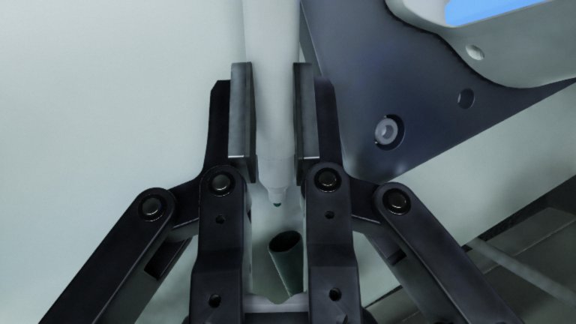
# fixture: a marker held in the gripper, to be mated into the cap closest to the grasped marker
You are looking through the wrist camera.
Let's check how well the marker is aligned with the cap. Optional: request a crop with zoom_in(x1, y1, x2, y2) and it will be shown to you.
zoom_in(210, 130, 340, 260)
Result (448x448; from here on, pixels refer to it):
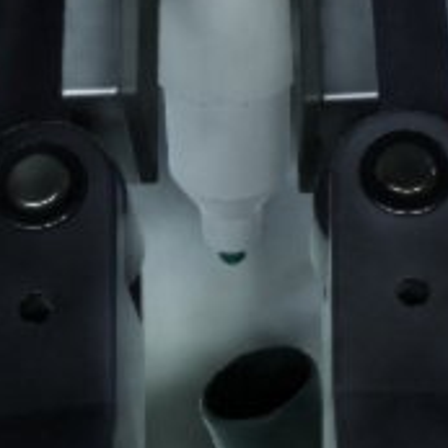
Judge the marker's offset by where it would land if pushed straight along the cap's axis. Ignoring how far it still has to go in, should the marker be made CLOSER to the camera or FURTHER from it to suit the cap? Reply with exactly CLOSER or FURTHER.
CLOSER
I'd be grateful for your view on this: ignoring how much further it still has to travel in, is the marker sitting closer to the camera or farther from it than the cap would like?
farther
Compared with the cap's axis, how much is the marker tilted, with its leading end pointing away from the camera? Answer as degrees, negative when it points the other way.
+16
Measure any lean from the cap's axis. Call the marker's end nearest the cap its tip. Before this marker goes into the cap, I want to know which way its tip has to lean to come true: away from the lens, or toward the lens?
Toward the lens
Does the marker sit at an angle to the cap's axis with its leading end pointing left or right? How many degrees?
left, 16°
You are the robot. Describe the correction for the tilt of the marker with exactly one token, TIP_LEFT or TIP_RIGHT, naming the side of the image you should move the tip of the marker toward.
TIP_RIGHT
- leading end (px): (232, 260)
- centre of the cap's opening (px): (257, 383)
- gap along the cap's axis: 17.9 mm
